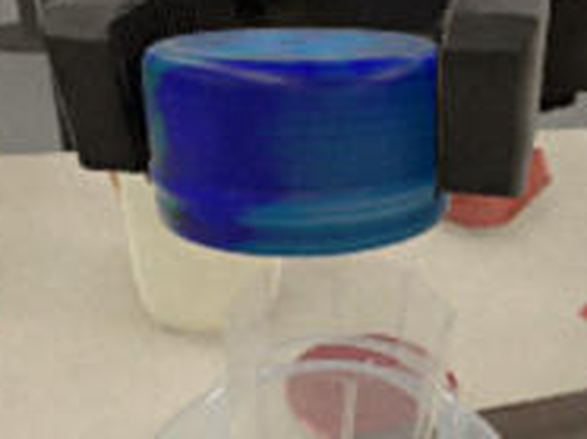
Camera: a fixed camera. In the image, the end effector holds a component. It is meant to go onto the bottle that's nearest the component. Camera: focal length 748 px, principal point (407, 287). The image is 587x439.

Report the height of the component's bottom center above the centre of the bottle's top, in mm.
11

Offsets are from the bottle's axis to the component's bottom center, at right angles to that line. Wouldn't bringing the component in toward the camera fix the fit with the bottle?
Yes

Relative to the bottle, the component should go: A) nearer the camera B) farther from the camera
A

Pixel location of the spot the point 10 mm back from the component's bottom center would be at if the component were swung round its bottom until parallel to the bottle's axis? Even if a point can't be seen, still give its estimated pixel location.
(309, 117)

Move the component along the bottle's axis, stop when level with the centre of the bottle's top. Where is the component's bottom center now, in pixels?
(304, 286)

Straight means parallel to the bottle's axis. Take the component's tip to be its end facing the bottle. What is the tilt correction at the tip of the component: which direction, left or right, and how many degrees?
Left, 4°

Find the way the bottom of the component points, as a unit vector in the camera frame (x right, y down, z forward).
[-0.01, 0.91, 0.42]

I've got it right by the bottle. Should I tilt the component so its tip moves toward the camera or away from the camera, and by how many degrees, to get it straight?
Tip away from the camera, 8°

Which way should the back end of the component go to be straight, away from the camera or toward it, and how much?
Toward the camera, 8 degrees.

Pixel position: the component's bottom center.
(306, 205)

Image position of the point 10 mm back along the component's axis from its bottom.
(302, 113)

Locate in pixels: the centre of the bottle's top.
(343, 310)

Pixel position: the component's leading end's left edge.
(160, 207)
